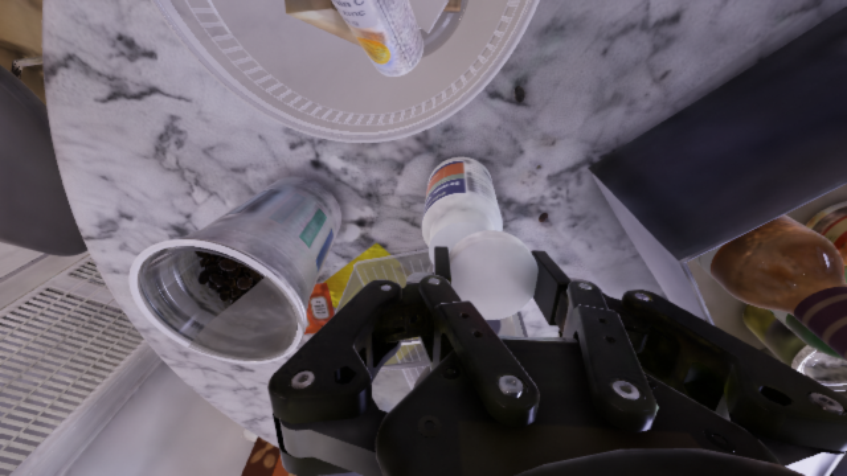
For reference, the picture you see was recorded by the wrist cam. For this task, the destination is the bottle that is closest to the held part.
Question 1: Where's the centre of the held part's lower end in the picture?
(488, 271)
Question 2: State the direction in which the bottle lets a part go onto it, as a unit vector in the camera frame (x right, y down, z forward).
[0.07, -0.55, 0.83]
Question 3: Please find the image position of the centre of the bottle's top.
(463, 252)
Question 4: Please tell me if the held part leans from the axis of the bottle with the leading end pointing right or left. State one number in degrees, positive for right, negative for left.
-4
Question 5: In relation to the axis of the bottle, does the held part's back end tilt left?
No
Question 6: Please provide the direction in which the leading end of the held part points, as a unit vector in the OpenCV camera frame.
[0.04, -0.37, 0.93]
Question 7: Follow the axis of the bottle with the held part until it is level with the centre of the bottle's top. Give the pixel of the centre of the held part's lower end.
(484, 248)
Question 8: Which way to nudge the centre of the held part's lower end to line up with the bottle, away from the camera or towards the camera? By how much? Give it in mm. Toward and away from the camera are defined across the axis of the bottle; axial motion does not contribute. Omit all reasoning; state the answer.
1 mm away
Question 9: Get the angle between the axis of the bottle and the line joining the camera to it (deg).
36
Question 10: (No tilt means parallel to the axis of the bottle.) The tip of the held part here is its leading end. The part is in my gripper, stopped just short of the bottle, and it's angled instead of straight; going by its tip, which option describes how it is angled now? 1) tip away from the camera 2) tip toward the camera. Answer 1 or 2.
1
